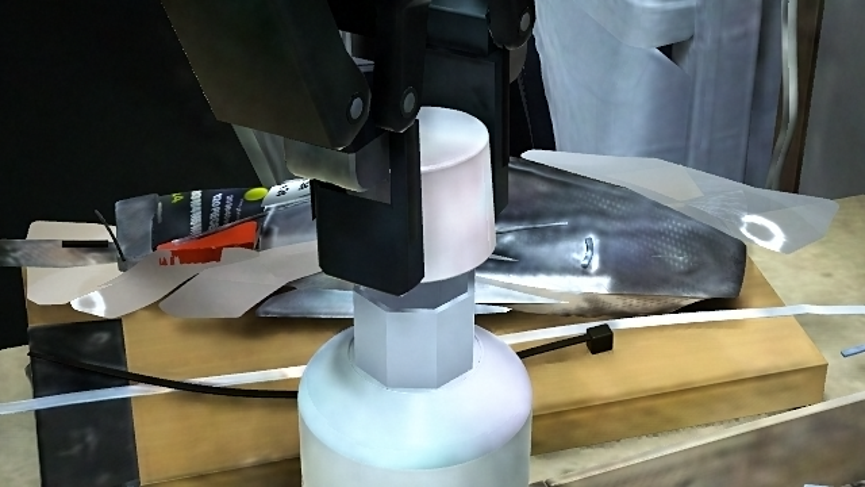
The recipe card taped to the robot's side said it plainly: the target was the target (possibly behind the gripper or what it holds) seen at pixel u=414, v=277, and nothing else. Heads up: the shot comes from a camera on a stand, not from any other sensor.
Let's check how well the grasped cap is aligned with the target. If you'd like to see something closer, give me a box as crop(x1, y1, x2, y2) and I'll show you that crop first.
crop(270, 150, 510, 390)
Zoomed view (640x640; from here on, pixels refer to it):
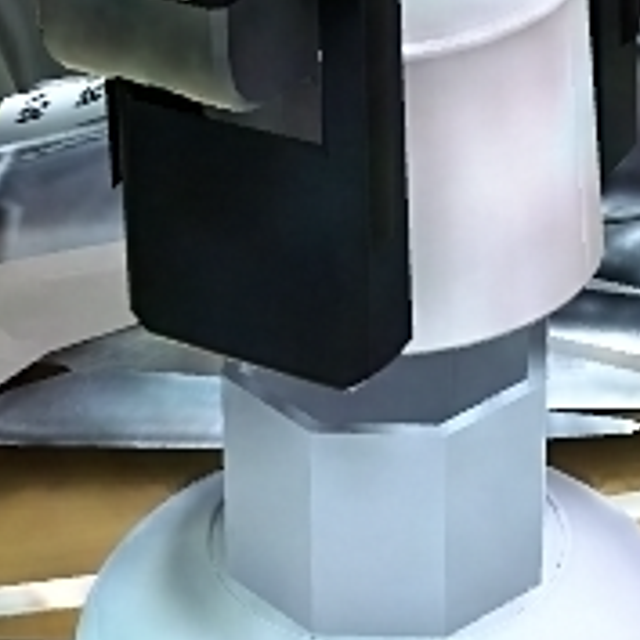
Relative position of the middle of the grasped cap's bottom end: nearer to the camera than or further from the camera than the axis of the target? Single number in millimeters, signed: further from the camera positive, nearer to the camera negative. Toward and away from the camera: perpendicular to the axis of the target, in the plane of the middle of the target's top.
4.9
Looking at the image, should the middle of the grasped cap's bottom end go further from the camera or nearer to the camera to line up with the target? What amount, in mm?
4.9 mm nearer
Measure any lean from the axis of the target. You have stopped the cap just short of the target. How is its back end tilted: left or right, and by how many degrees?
Left, 4°
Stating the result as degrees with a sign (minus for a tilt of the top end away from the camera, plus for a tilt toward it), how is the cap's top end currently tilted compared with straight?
-6°
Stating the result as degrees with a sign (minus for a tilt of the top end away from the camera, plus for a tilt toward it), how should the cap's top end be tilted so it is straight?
+6°
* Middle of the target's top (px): (386, 341)
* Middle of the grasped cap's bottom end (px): (399, 259)
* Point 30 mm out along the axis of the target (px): (384, 11)
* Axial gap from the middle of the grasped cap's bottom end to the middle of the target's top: 4.4 mm
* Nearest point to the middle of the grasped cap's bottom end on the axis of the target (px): (386, 294)
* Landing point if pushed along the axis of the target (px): (399, 306)
